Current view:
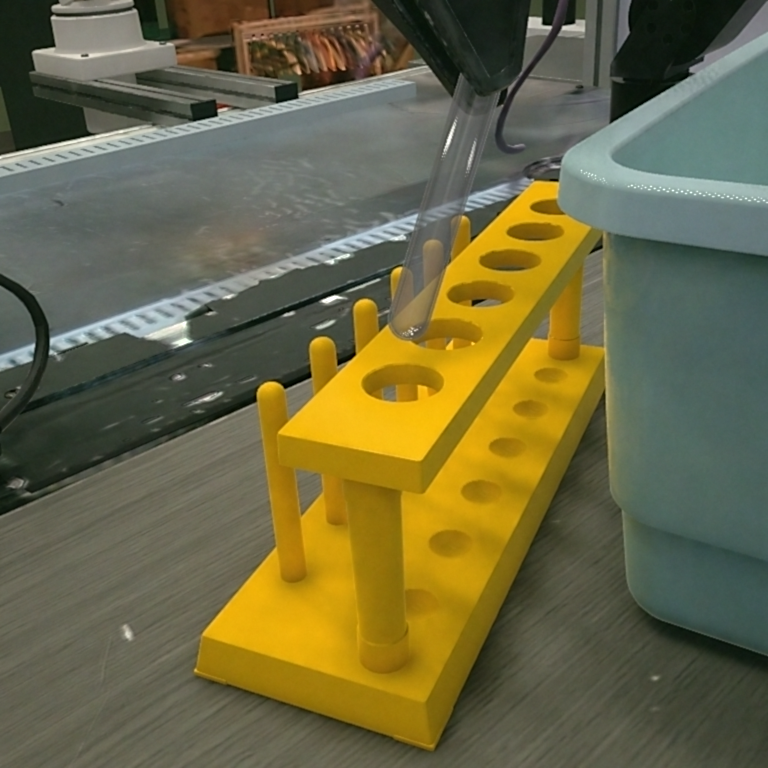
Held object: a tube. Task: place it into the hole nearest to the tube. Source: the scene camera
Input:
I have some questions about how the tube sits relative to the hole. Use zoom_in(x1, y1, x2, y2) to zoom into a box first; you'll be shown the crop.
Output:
zoom_in(240, 160, 490, 410)
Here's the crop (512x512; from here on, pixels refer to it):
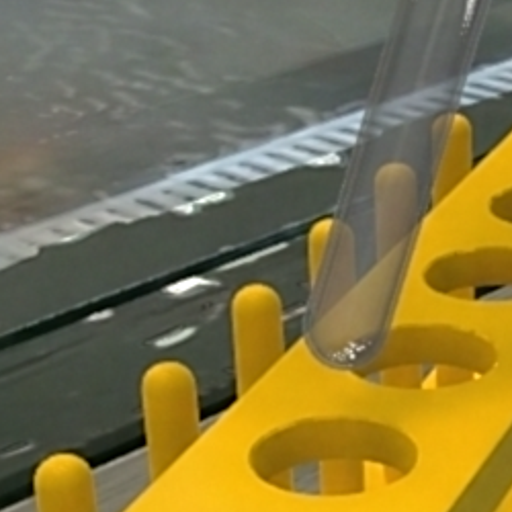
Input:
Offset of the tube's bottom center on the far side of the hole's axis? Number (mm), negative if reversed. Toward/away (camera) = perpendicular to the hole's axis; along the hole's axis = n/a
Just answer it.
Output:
10.3
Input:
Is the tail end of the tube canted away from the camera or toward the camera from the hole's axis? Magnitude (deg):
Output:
29 degrees away
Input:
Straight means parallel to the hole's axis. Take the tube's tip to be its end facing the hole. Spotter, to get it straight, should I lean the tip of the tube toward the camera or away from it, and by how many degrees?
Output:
Away from the camera, 29°
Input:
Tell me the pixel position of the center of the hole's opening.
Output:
[334, 453]
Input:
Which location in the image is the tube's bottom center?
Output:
[332, 368]
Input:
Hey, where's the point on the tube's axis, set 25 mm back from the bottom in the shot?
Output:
[387, 188]
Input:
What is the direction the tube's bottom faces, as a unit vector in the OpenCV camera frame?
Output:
[-0.29, 0.96, -0.01]
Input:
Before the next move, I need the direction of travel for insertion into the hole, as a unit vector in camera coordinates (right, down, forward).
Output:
[0.05, 0.88, 0.47]
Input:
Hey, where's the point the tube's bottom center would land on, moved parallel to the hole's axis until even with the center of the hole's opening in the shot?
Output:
[335, 417]
